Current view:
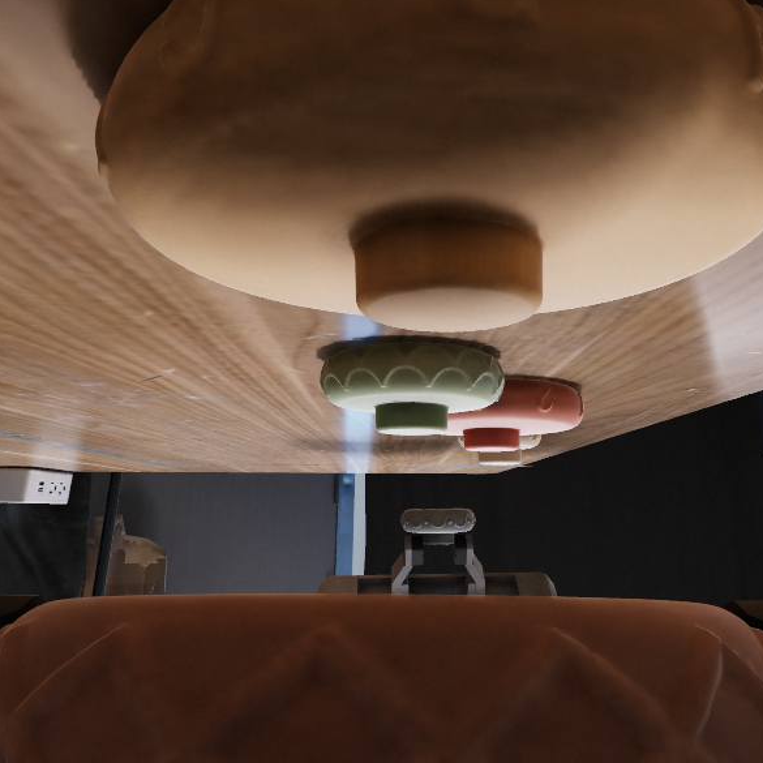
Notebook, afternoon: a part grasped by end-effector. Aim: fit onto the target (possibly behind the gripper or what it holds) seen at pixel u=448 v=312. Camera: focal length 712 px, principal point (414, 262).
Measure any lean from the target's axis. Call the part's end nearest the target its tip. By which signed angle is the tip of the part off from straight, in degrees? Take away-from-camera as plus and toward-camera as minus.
+7.9°
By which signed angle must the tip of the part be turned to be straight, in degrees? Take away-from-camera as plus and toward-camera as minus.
-7.9°
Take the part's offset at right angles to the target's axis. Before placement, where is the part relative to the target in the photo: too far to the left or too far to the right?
It's too far to the left.
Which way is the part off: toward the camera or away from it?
Toward the camera, 11.3 mm.
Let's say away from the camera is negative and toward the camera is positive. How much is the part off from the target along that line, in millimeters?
+11.3 mm
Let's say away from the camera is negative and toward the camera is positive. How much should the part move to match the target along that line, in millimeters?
-11.3 mm
